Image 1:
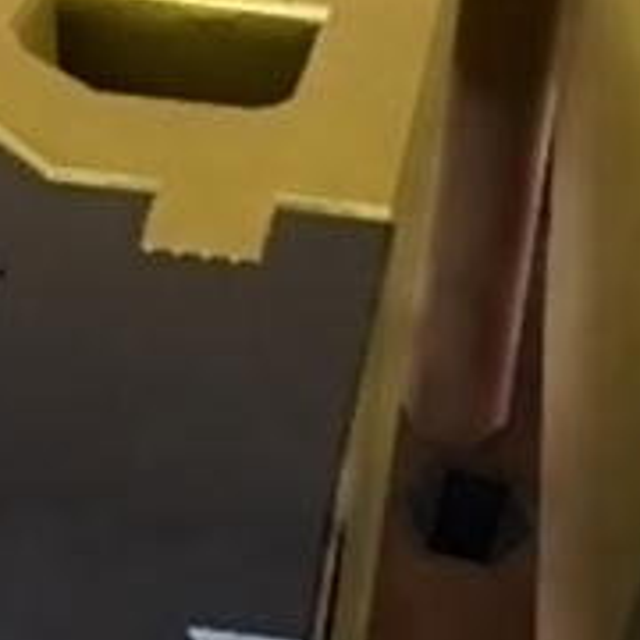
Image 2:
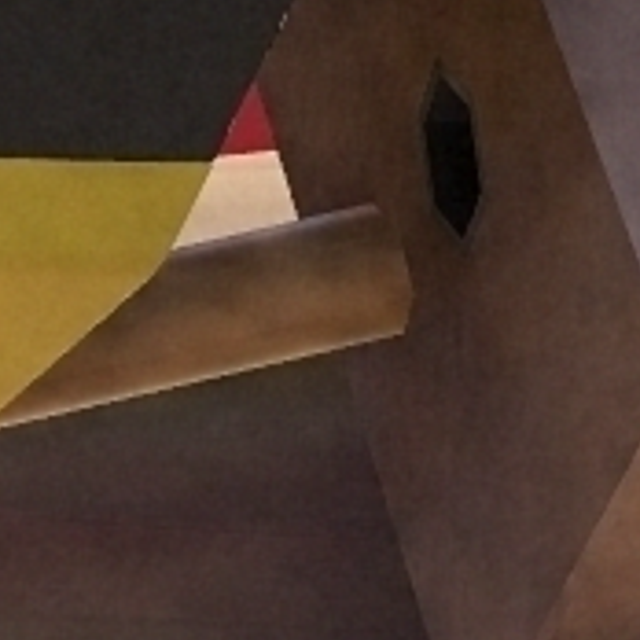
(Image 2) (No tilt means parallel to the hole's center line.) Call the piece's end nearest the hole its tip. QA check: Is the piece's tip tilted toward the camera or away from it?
The tip is tilted 2° away from the camera.
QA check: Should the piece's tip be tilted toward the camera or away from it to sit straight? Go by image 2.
The tip should be tilted 2° toward the camera.
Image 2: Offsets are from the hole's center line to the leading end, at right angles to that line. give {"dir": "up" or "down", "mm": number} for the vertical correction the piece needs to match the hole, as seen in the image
{"dir": "up", "mm": 6.0}
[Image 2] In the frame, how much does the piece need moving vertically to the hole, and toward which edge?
6.0 mm, toward the top edge
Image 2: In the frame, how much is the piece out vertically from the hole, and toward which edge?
6.0 mm, toward the bottom edge
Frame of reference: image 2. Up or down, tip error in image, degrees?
Up 6°
